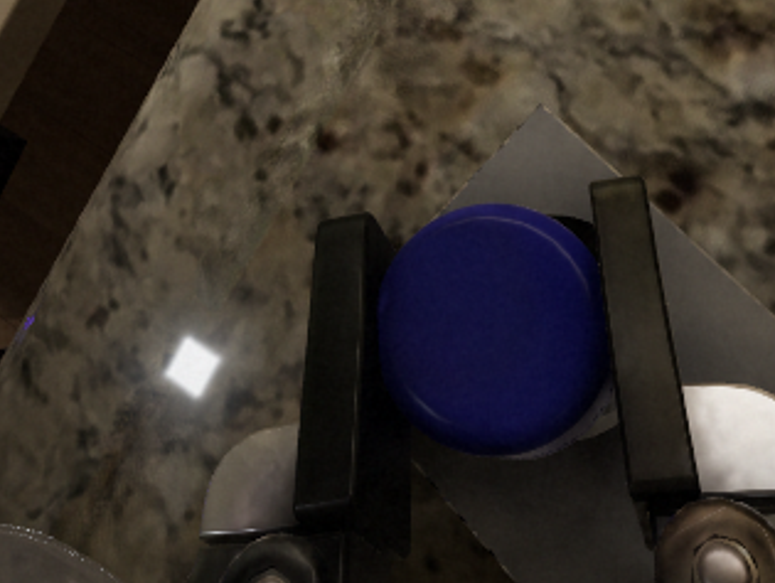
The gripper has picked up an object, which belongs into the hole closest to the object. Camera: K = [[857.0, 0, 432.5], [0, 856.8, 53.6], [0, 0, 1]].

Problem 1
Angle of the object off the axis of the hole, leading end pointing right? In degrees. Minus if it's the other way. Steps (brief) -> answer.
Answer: Leading end at [513, 343]
20 mm back along its center line: [488, 320]
If it were straight, that would be at [488, 363]
The difference has a component of 0.1 px left
At about 8.13 px/mm, that's 0.1 / 8.13 = 0.0 mm
Its back end leans asin(0.0 / 20) = 0° that way
=> 0
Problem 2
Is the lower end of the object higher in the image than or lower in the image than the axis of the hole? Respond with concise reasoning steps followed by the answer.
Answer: Leading end at [513, 343], hole at [549, 324]
Gap along the axis ≈ 7.1 mm
Pushed straight in, it lands at [521, 338]
Its miss has a component of 14.2 px down in the image
Scale that way ≈ 6.97 px/mm
Offset = 14.2 / 6.97 = 2.0 mm
=> Lower
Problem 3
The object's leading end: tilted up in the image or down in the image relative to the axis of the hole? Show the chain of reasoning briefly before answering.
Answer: Leading end at [513, 343]
20 mm back along its center line: [488, 320]
If it were straight, that would be at [488, 363]
The difference has a component of 42.5 px up in the image
At about 8.64 px/mm, that's 42.5 / 8.64 = 4.9 mm
Its back end leans asin(4.9 / 20) = 14° that way, so its leading end points down in the image
=> Down
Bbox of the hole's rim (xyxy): [443, 213, 662, 441]
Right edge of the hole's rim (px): [662, 327]
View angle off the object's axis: 12 deg
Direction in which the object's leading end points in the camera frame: [0.24, 0.44, 0.87]
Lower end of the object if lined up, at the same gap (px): [544, 329]
